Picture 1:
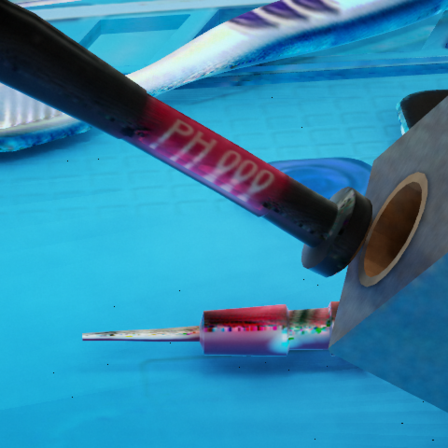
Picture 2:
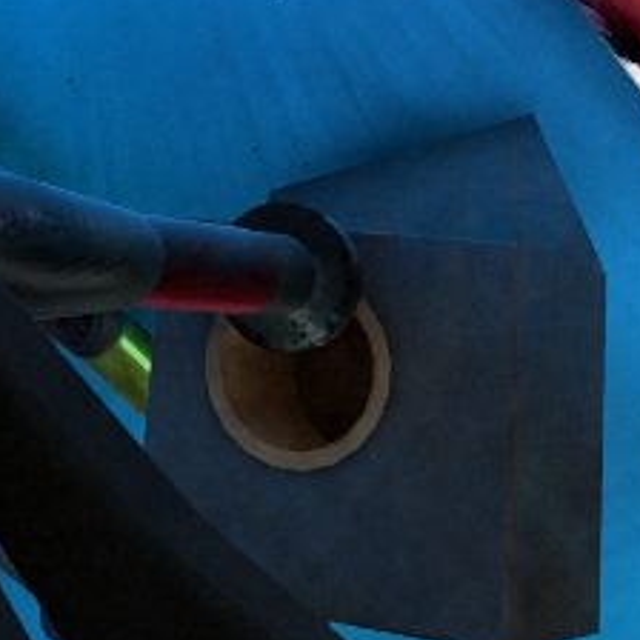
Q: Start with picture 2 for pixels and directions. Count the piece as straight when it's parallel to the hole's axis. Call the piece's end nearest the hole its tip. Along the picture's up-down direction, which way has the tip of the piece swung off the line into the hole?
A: Upward
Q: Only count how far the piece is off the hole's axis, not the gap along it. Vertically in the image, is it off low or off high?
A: High
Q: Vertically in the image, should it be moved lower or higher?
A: Lower
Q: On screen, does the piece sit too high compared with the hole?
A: Yes
